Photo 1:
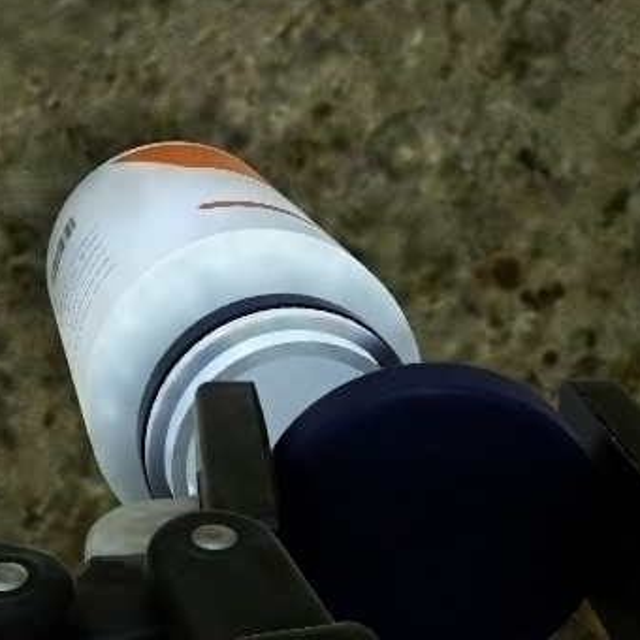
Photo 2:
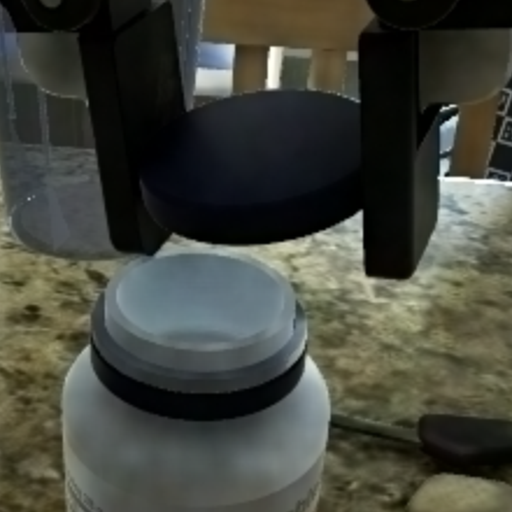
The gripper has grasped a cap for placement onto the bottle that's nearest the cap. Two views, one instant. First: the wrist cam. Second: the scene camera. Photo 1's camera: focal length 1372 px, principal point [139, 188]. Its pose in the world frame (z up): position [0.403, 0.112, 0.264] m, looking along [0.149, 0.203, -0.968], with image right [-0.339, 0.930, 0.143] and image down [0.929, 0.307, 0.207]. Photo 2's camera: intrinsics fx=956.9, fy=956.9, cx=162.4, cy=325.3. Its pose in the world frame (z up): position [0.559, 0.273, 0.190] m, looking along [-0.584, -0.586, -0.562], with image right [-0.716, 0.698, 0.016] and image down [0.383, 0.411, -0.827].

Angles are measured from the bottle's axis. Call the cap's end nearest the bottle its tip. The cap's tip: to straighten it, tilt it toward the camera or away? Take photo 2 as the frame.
Toward, by 5°.
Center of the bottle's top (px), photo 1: [296, 462]
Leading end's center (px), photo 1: [421, 512]
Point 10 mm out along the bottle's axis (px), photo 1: [317, 495]
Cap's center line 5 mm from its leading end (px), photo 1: [430, 537]
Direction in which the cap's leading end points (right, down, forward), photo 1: [0.00, -0.34, 0.94]
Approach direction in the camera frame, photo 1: [-0.14, -0.21, 0.97]
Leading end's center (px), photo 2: [263, 178]
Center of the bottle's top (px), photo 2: [200, 295]
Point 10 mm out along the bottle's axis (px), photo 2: [202, 244]
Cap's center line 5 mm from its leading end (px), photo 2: [259, 150]
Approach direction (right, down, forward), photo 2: [-0.02, 0.83, 0.56]
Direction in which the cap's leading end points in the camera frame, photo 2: [0.18, 0.78, 0.60]
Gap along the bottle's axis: 23 mm
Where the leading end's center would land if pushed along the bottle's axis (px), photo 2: [253, 298]
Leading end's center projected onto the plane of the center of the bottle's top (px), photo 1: [361, 436]

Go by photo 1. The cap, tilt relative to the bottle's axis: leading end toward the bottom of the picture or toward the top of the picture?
Up

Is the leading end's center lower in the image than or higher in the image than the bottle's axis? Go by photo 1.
Higher

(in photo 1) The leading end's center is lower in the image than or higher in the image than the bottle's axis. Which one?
Higher
